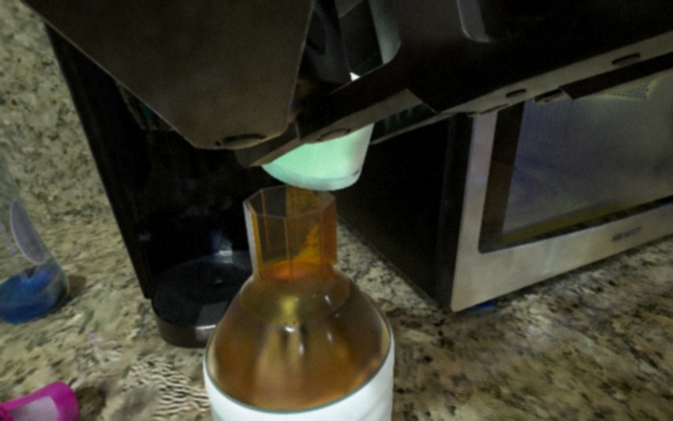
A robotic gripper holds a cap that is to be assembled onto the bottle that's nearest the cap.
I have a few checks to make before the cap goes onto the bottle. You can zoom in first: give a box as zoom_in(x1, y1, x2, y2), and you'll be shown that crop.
zoom_in(170, 90, 390, 310)
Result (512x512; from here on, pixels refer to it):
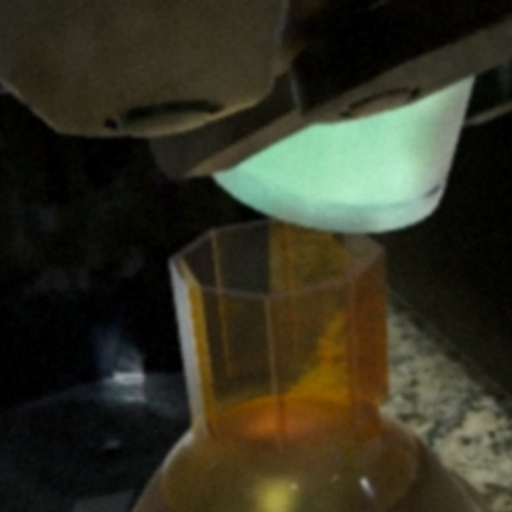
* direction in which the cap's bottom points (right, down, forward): [-0.22, 0.79, 0.56]

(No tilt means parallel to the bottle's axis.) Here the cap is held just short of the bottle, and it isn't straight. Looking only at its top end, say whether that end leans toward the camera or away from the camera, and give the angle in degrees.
Toward the camera, 12.4°

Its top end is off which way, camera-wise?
Toward the camera.
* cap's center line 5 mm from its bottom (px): (333, 130)
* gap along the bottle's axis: 9.2 mm
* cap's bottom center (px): (326, 165)

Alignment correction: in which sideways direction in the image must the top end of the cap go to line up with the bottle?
Left

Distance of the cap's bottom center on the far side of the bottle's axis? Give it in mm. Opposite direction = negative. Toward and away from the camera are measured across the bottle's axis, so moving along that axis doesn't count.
6.2
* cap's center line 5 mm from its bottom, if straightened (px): (323, 126)
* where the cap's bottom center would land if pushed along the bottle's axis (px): (329, 232)
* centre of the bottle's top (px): (277, 253)
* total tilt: 17.9°
